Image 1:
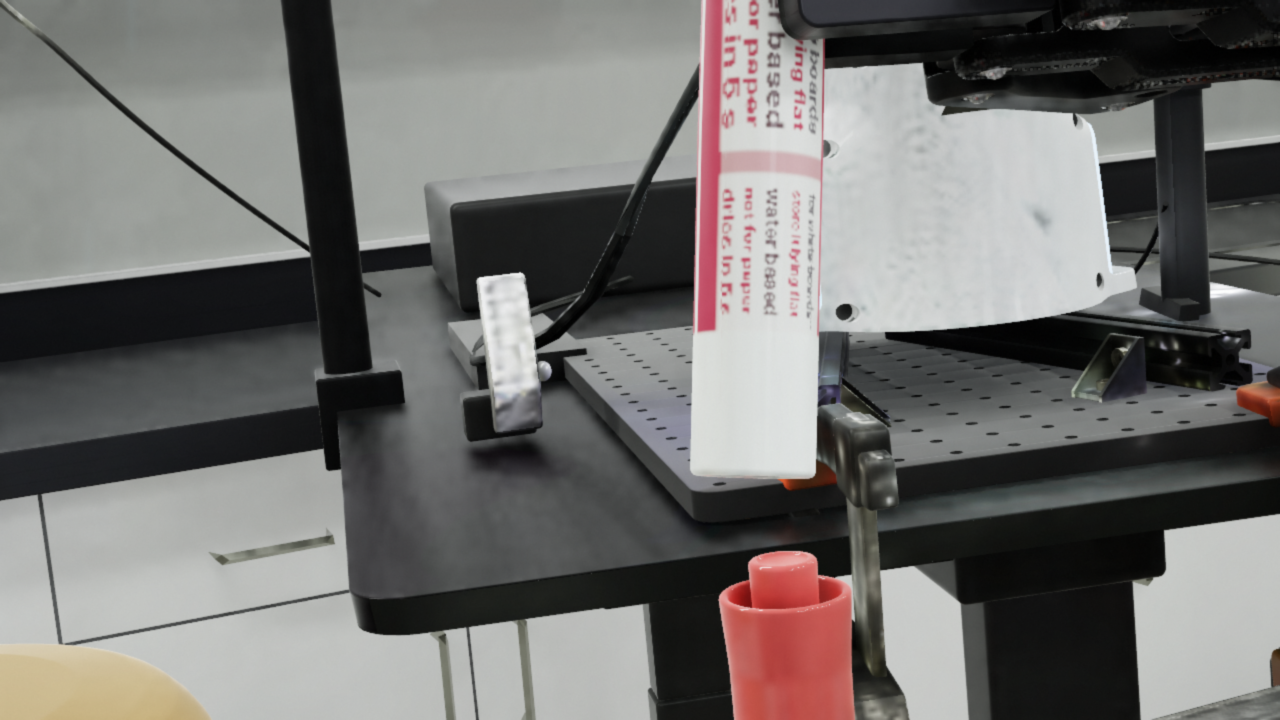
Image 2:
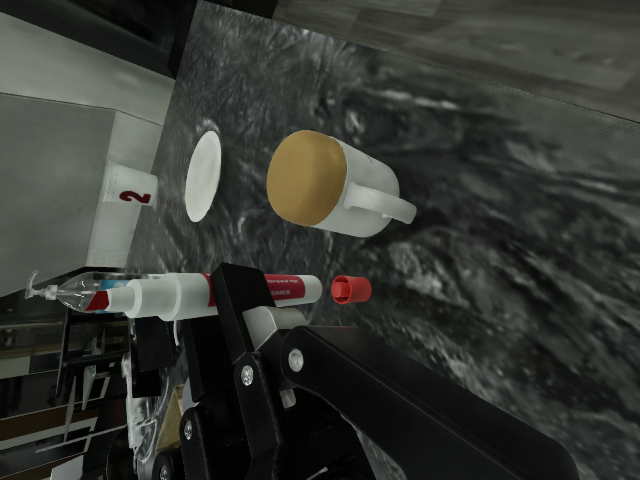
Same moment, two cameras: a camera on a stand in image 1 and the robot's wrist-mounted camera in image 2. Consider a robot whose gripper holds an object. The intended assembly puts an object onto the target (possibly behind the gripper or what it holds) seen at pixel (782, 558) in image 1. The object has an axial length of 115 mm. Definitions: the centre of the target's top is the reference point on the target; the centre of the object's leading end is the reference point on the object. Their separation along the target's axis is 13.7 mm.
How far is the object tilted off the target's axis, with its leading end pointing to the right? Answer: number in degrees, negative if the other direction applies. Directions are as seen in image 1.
-5.6
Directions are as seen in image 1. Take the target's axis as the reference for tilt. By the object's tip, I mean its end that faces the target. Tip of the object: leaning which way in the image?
Left
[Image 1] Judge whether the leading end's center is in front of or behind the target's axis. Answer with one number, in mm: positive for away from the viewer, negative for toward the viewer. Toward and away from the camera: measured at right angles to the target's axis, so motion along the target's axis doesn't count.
-7.8
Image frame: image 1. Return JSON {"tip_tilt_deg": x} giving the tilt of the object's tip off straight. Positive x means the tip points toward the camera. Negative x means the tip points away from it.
{"tip_tilt_deg": 14.0}
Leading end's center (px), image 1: (752, 477)
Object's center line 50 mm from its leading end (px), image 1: (760, 112)
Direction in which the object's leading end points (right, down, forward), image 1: [-0.03, 1.00, -0.09]
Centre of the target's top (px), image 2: (335, 289)
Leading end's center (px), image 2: (311, 288)
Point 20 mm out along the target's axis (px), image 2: (312, 290)
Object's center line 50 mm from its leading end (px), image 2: (254, 292)
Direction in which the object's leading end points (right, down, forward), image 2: [0.53, 0.12, 0.84]
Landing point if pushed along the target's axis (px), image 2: (326, 288)
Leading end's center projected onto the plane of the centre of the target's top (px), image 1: (760, 575)
